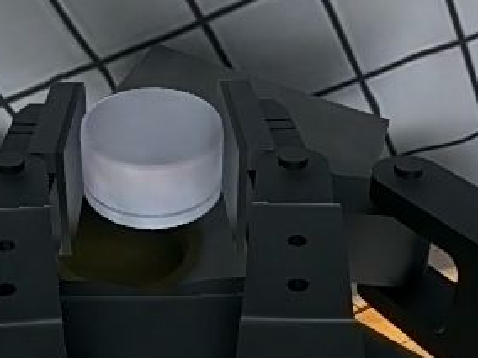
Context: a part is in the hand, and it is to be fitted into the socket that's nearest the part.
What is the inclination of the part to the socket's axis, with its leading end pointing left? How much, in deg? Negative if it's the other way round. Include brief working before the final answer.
Leading end at [152, 183]
10 mm back along its center line: [152, 147]
If it were straight, that would be at [157, 152]
The difference has a component of 5.5 px left
At about 4.7 px/mm, that's 5.5 / 4.7 = 1.2 mm
Its back end leans asin(1.2 / 10) = 7° that way, so its leading end points right
Answer: -7

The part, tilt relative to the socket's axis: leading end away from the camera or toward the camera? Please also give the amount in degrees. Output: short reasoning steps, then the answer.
Leading end at [152, 183]
10 mm back along its center line: [152, 147]
If it were straight, that would be at [157, 152]
The difference has a component of 4.3 px away from the camera
At about 3.2 px/mm, that's 4.3 / 3.2 = 1.3 mm
Its back end leans asin(1.3 / 10) = 7° that way, so its leading end points toward the camera
Answer: Toward, 7°

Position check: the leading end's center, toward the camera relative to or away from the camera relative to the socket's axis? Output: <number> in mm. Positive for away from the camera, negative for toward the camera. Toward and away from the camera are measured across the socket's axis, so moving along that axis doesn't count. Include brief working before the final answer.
Leading end at [152, 183], socket at [119, 231]
Gap along the axis ≈ 15.6 mm
Pushed straight in, it lands at [146, 227]
Its miss has a component of 6.9 px away from the camera
Scale that way ≈ 3.2 px/mm
Offset = 6.9 / 3.2 = 2.2 mm
Answer: +2.2

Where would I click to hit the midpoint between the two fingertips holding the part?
[152, 133]

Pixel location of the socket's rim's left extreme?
[49, 221]

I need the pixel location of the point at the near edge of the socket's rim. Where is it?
[111, 287]

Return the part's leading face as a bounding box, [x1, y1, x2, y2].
[83, 144, 221, 229]

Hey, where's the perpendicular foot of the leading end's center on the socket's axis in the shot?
[124, 187]
